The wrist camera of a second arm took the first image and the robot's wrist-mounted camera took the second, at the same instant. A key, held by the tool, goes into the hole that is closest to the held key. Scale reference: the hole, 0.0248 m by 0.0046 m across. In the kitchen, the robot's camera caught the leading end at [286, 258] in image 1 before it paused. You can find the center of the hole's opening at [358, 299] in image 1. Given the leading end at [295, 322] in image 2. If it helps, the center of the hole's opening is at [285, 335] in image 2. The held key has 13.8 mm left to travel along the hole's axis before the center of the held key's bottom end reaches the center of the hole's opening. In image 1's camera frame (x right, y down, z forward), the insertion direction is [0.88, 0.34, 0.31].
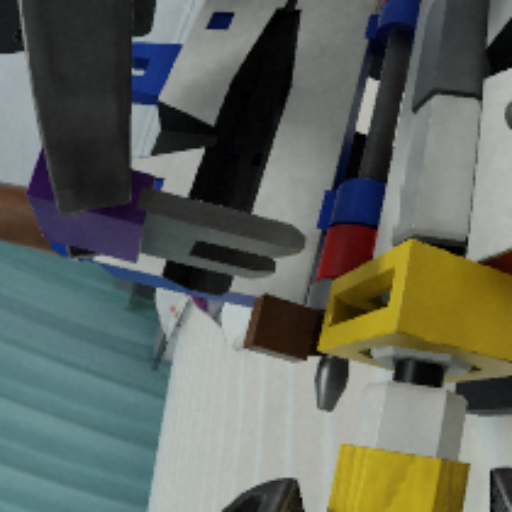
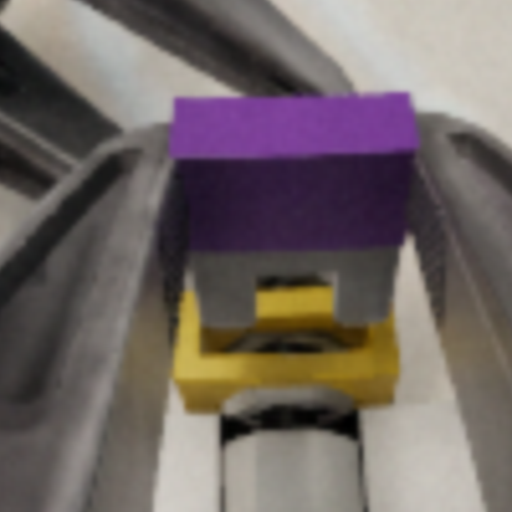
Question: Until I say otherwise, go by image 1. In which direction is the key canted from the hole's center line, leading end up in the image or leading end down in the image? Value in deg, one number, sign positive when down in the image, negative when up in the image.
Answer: -6
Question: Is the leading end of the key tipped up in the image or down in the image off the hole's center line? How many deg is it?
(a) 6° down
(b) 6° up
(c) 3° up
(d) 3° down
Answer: b
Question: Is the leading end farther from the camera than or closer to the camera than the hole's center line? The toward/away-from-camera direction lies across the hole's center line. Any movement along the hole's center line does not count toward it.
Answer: Farther
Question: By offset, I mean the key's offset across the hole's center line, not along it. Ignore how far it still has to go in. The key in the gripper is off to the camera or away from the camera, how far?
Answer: Away from the camera, 2 mm.
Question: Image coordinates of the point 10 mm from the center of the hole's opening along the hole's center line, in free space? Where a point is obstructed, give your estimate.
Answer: [305, 282]
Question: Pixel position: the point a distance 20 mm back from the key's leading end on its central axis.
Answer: [172, 231]
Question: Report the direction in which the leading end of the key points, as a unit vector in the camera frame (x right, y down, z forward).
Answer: [0.90, 0.25, 0.35]
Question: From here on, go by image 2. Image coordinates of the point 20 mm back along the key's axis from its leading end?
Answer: [294, 245]
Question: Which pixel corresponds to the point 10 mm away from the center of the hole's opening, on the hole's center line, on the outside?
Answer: [283, 310]
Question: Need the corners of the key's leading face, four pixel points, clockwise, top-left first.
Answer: [208, 314], [380, 309], [382, 326], [208, 332]
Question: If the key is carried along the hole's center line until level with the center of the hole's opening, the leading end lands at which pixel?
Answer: [296, 356]
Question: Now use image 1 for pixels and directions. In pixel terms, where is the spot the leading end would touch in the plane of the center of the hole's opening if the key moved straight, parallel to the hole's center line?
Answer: [358, 282]
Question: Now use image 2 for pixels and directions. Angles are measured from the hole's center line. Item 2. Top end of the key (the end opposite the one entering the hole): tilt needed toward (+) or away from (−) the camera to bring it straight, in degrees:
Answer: 6°
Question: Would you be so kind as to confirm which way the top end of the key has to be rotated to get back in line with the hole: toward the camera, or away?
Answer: Toward
